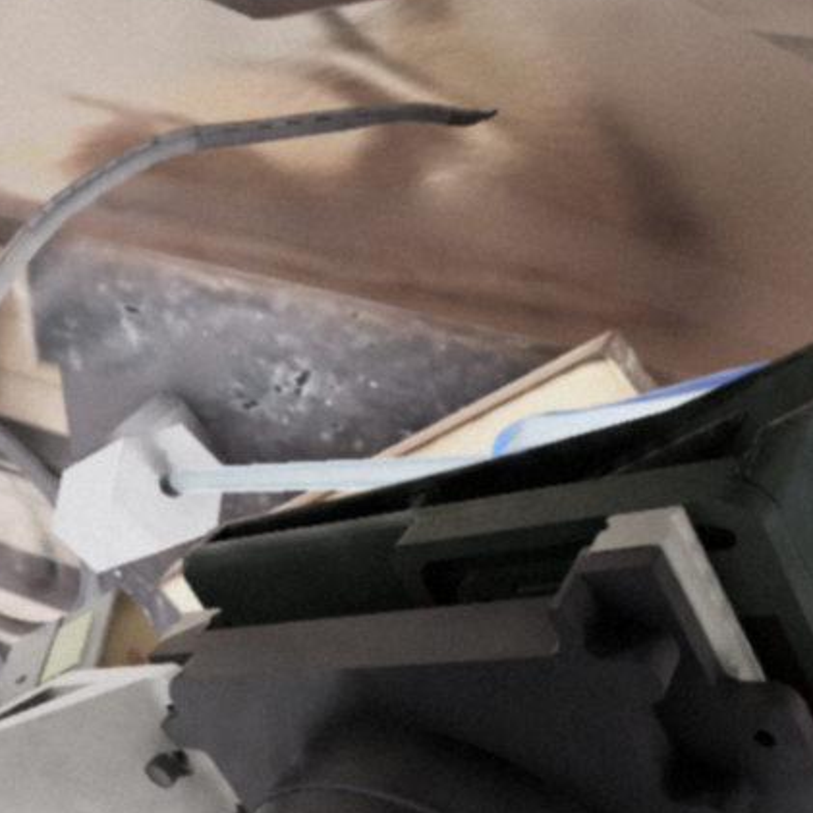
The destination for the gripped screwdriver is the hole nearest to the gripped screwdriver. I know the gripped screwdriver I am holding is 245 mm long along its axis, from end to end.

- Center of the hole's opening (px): [171, 483]
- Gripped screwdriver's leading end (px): [177, 480]
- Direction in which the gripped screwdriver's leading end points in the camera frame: [-0.68, 0.07, 0.73]
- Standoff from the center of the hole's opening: 3.4 mm
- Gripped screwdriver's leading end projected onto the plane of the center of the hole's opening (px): [172, 483]
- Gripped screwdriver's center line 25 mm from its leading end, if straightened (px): [219, 461]
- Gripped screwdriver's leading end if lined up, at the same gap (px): [177, 481]
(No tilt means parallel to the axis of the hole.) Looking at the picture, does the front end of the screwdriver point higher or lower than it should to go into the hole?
higher
